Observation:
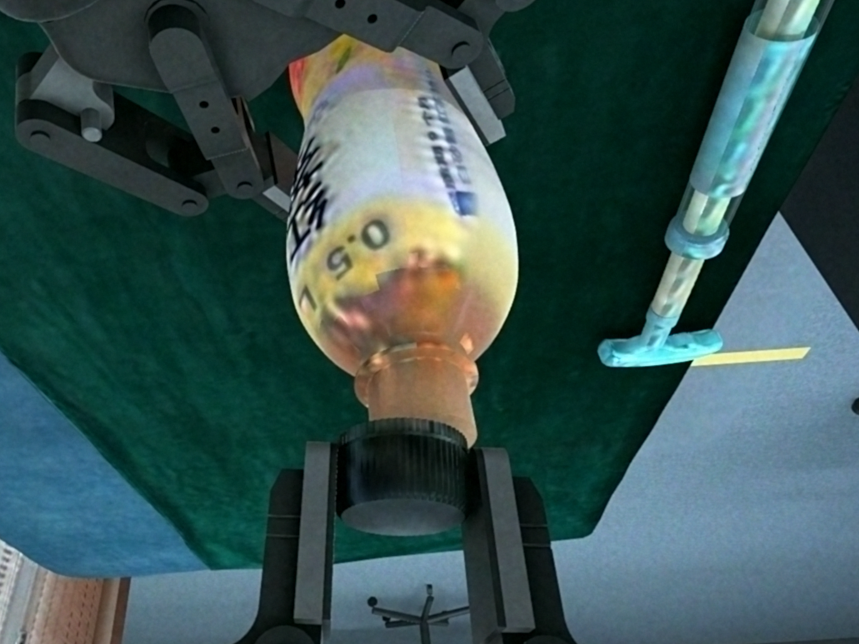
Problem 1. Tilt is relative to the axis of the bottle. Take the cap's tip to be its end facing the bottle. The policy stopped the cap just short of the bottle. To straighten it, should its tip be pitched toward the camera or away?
Its tip should be pitched away from the camera.
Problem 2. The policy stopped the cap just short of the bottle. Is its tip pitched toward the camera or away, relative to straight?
Its tip is pitched toward the camera.
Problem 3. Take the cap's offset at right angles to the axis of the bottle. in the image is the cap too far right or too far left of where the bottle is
too far left
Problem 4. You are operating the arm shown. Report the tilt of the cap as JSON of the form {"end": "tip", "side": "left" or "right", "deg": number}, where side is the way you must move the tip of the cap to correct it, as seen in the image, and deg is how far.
{"end": "tip", "side": "left", "deg": 4.5}
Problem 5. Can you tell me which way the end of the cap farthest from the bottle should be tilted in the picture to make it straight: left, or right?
Right
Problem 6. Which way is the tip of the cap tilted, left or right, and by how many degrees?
Right, 4.5 degrees
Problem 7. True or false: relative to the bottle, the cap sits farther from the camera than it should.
False
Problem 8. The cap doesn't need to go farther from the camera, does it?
Yes, it does.
